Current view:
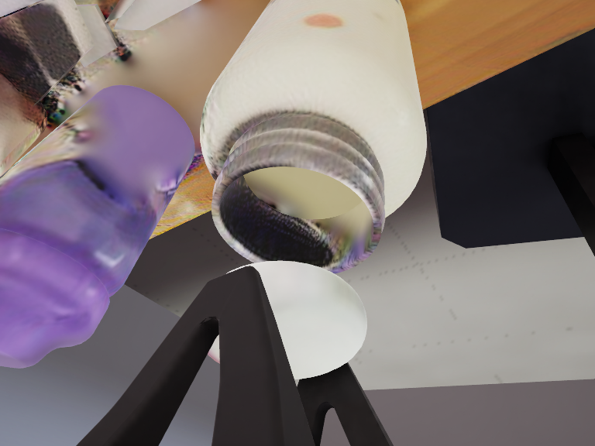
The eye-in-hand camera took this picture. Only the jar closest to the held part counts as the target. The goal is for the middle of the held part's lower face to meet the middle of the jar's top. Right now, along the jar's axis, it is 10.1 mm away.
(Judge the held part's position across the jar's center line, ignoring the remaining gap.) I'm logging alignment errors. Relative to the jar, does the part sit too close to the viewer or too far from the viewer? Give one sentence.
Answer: It sits too far from the viewer.
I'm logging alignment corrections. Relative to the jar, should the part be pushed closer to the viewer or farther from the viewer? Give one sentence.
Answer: It should be pushed closer to the viewer.
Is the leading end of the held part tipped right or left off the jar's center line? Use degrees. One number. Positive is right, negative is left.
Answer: -8
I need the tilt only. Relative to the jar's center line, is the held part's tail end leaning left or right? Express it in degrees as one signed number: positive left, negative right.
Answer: -8
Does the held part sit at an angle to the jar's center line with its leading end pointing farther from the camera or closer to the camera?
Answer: farther
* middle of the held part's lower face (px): (282, 304)
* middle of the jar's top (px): (294, 228)
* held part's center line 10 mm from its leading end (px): (281, 333)
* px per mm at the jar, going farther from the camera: 2.3
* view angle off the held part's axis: 56°
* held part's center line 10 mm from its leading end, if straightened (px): (276, 335)
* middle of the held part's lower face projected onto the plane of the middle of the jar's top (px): (287, 278)
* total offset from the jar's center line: 26.0 mm
